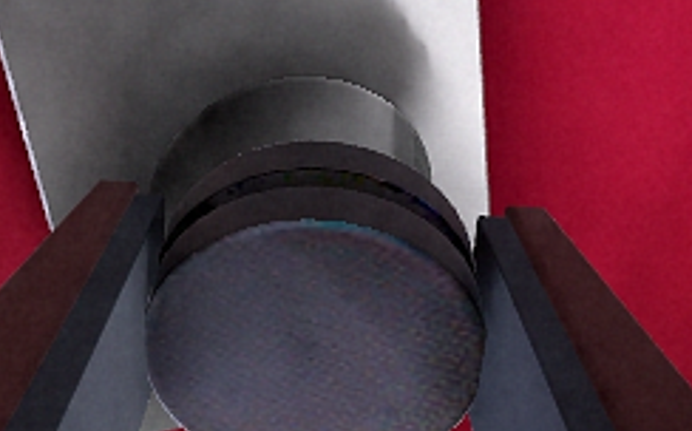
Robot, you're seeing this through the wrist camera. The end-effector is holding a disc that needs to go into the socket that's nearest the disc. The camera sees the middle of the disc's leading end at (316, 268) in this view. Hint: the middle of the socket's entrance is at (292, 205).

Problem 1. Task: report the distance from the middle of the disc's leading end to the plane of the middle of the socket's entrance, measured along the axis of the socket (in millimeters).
13
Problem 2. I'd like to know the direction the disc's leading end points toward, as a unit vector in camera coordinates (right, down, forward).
[0.05, -0.44, 0.89]
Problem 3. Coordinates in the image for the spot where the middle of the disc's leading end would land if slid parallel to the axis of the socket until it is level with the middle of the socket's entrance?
(296, 199)
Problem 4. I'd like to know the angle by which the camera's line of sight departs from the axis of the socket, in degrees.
35.8
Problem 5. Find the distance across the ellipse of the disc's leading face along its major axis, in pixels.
311
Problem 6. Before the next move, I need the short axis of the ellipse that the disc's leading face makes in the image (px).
243
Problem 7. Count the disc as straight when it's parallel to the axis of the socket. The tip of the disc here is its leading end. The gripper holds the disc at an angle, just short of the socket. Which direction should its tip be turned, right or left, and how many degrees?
Left, 12.2 degrees
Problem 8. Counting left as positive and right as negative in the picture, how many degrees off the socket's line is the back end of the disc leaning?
12.2°
